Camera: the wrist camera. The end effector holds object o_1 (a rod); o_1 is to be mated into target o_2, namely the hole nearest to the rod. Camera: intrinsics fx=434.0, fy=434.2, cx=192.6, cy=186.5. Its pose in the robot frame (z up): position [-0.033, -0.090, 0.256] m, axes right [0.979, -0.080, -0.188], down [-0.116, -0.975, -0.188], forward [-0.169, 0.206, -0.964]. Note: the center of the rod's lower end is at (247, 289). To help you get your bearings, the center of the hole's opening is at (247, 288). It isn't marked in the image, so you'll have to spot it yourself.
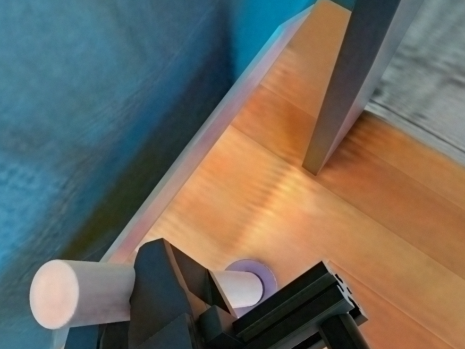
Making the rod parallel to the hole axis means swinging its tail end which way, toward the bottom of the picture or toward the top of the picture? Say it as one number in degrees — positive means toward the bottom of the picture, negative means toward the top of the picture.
1
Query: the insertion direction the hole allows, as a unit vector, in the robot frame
[0.00, 0.00, -1.00]
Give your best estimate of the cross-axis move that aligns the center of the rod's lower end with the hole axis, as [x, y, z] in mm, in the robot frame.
[-0.3, -0.1, 0.0]
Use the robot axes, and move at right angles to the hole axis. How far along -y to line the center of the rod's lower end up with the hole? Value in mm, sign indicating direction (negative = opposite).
0
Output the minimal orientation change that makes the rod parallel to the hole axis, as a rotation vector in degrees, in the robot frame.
[3, 18, 0]
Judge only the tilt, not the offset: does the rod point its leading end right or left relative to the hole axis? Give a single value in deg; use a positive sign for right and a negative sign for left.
18
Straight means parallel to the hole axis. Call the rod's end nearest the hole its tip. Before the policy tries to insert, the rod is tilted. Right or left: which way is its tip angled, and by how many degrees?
Right, 18 degrees
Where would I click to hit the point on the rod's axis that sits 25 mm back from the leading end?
(223, 289)
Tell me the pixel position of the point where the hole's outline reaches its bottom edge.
(247, 307)
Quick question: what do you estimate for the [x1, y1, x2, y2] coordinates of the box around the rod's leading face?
[231, 271, 262, 306]
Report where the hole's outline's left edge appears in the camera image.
(229, 288)
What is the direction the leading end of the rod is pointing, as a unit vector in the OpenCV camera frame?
[0.48, 0.19, 0.86]
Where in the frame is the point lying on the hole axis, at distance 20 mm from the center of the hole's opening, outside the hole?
(243, 290)
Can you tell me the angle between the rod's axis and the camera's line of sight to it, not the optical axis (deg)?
22
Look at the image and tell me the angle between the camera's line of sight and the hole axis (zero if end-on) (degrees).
4
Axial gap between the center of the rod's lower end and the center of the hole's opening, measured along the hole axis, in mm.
Unclear from nearly end-on: probably 0 to 16 mm. A look from the side would settle it.
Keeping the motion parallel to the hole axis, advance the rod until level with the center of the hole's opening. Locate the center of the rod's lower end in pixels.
(247, 288)
